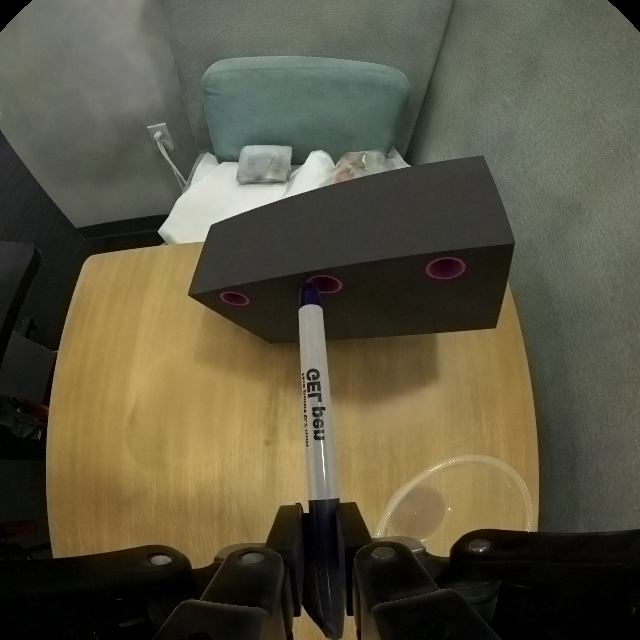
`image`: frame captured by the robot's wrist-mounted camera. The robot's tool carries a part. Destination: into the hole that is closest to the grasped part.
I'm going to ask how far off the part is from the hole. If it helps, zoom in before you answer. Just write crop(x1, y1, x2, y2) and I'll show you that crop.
crop(230, 220, 360, 350)
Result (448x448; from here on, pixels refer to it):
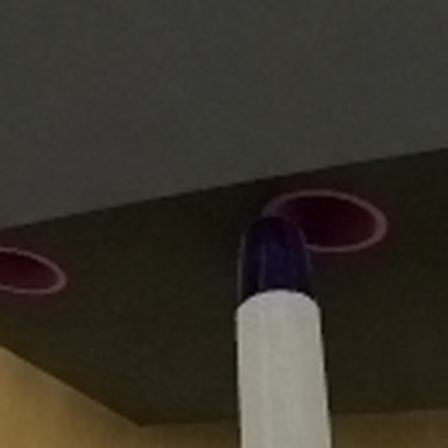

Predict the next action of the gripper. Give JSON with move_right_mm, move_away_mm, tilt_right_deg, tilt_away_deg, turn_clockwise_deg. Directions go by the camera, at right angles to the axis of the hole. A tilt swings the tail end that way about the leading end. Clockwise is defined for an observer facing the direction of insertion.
{"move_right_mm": 6.9, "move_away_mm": 0.7, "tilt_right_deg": -8, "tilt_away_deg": 11, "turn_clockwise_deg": 0}
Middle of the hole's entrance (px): (324,222)
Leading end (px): (272,226)
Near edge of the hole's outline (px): (328,196)
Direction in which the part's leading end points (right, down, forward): [-0.07, -0.84, 0.54]
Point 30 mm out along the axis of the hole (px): (302,434)
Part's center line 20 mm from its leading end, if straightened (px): (254,365)
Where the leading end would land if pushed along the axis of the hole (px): (273,214)
